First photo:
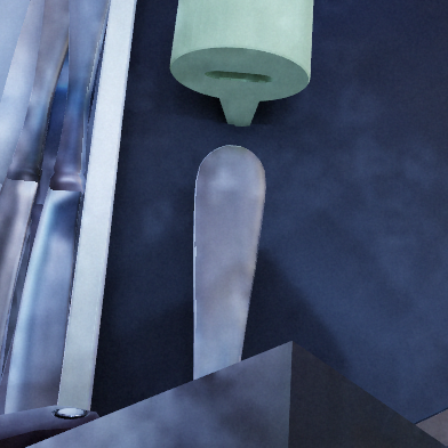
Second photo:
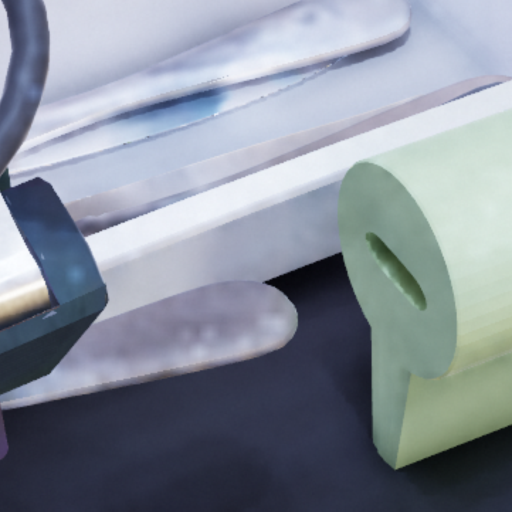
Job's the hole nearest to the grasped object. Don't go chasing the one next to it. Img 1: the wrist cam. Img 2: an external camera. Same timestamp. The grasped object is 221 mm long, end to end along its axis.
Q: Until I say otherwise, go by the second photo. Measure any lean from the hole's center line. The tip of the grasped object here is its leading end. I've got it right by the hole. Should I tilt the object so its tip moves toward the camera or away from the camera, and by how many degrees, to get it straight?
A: Tip toward the camera, 5.0°
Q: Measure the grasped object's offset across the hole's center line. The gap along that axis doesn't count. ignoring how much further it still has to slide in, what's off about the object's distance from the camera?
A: it's too close
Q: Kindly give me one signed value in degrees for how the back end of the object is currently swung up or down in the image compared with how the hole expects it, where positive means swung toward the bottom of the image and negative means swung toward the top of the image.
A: -3.8°
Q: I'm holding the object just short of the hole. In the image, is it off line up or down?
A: up
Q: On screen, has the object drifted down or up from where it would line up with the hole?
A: Up
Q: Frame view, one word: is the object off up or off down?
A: up
